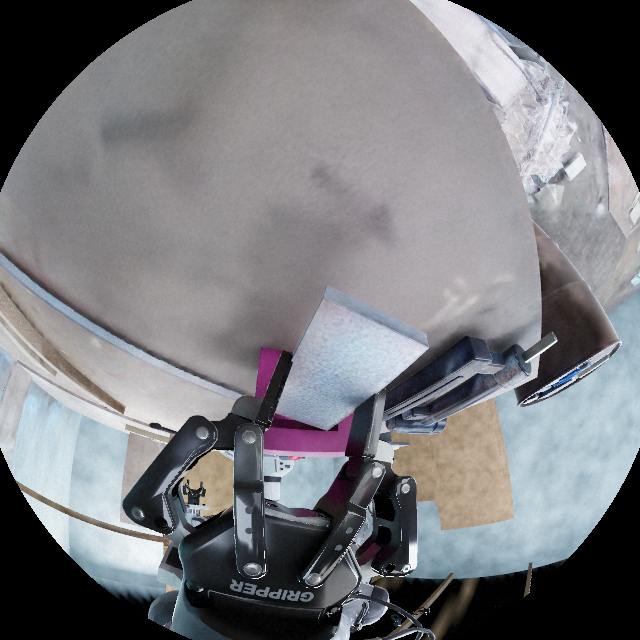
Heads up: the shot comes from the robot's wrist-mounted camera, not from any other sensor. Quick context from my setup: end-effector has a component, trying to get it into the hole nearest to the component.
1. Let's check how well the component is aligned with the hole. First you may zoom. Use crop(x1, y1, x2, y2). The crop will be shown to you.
crop(250, 250, 490, 490)
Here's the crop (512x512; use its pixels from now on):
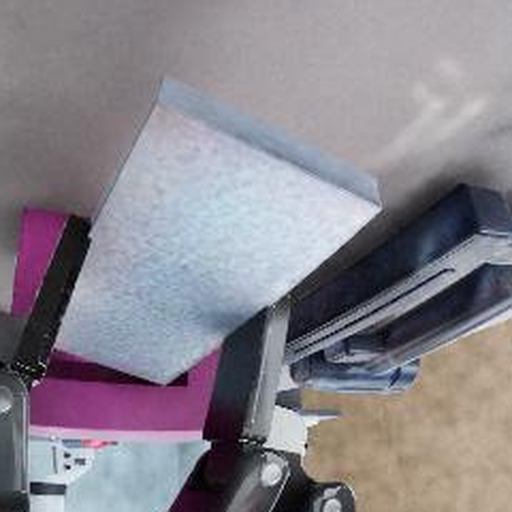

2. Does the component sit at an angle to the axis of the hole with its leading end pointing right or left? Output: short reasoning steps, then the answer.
Leading end at (104, 354)
50 mm back along its center line: (160, 292)
If it were straight, that would be at (145, 309)
The difference has a component of 16.0 px right
At about 3.82 px/mm, that's 16.0 / 3.82 = 4.2 mm
Its back end leans asin(4.2 / 50) = 5° that way, so its leading end points left
=> left

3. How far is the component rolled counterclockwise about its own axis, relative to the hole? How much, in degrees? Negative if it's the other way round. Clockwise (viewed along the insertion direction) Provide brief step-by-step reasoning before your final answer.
Across its leading end, its midline runs from (38, 330) to (167, 375)
Matched to the hole, that would run from (35, 346) to (168, 360)
So it's rolled about 14° clockwise
=> -14

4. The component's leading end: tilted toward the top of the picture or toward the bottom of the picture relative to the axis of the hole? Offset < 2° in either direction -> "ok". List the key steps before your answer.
Leading end at (104, 354)
50 mm back along its center line: (160, 292)
If it were straight, that would be at (145, 309)
The difference has a component of 19.1 px toward the top of the picture
At about 3.67 px/mm, that's 19.1 / 3.67 = 5.2 mm
Its back end leans asin(5.2 / 50) = 6° that way, so its leading end points toward the bottom of the picture
=> down

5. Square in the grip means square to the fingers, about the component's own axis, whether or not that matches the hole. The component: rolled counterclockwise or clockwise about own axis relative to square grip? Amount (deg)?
0°

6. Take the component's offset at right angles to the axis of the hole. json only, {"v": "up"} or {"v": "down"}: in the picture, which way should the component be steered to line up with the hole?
{"v": "down"}

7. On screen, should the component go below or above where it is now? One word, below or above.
below

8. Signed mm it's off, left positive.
6.1 mm

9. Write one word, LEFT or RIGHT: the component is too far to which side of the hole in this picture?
LEFT

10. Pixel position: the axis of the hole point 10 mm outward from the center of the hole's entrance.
(123, 358)

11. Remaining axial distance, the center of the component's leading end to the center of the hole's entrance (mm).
6.9 mm

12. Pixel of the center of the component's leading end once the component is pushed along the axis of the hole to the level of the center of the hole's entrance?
(99, 359)
